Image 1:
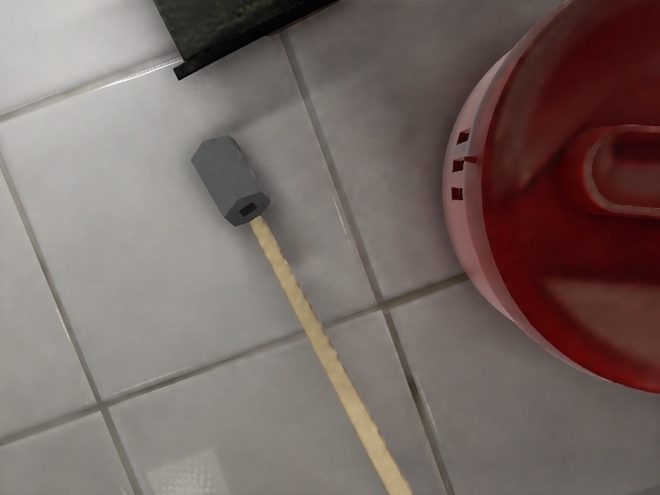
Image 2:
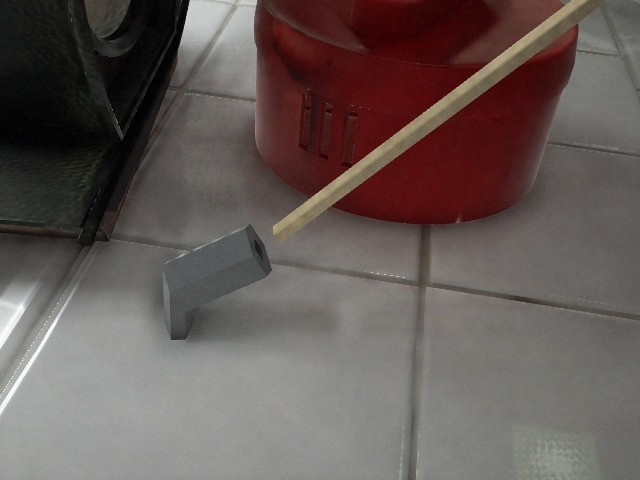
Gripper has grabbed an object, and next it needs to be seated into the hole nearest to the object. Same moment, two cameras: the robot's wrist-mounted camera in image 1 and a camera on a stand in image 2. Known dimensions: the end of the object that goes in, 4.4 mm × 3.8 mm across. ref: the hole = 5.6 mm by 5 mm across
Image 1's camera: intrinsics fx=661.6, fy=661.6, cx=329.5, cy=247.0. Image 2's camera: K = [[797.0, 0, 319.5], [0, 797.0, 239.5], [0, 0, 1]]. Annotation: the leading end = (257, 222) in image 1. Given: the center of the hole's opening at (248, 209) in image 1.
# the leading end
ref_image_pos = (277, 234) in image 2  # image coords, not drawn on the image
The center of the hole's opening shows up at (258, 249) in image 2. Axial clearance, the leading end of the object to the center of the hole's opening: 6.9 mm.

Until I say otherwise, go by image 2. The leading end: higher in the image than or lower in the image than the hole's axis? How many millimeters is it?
2 mm higher

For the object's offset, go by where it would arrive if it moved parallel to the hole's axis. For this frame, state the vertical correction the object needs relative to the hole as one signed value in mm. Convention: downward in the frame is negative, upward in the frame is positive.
-2 mm

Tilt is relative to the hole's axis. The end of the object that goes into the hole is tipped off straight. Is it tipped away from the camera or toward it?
away

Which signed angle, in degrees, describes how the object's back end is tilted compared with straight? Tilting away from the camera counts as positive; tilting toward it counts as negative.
-9°

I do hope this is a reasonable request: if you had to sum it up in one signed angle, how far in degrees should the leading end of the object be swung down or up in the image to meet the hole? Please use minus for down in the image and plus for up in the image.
+12°

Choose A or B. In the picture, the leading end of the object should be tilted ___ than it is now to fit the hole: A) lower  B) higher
B

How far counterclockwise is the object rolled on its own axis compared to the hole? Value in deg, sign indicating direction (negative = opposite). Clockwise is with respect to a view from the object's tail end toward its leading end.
0

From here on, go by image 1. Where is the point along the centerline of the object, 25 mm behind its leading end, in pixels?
(285, 275)

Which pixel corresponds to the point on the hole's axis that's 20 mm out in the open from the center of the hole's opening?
(276, 256)

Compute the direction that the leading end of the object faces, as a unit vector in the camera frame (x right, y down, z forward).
[-0.40, -0.65, 0.65]

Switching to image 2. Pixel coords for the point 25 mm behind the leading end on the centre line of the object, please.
(346, 182)

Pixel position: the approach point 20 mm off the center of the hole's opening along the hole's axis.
(322, 221)

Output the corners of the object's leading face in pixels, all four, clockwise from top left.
(272, 225), (281, 233), (282, 242), (273, 235)

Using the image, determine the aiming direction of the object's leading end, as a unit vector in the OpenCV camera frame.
[-0.76, 0.56, 0.32]

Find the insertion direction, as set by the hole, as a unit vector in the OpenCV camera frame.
[-0.90, 0.39, 0.17]

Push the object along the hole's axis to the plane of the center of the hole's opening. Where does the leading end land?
(255, 243)

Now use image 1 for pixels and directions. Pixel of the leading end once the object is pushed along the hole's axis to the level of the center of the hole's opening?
(247, 206)

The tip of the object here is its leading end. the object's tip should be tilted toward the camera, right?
yes

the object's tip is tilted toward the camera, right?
no
